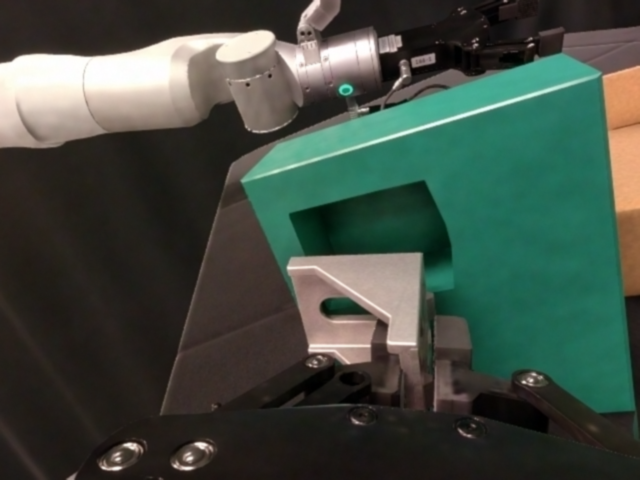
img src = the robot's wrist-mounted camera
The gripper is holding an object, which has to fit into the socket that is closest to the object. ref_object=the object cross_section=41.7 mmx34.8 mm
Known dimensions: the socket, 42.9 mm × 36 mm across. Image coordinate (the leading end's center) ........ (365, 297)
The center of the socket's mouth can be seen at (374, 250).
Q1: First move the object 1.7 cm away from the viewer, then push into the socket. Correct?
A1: No. That move goes the wrong way. Roll the object 9° anticlockwise, as seen from its rear end. Shift the object 1.7 cm toward the viewer. Then push it straight in.

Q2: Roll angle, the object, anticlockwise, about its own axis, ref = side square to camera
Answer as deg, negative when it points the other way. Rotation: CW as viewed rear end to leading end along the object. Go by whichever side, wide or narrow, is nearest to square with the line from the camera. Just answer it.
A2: 19

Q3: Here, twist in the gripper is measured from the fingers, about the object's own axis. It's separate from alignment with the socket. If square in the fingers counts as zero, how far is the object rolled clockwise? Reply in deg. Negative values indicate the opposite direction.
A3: -5
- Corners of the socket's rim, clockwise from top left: (287, 213), (432, 176), (462, 287), (328, 310)
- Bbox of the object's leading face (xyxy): [308, 285, 424, 308]
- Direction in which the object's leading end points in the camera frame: [0.22, -0.48, 0.85]
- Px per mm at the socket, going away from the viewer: 2.9

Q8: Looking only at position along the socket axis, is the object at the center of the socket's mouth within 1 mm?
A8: Yes
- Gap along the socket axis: 0.0 cm
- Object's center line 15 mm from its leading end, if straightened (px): (358, 328)
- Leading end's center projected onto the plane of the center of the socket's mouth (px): (365, 296)
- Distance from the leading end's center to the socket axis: 1.7 cm
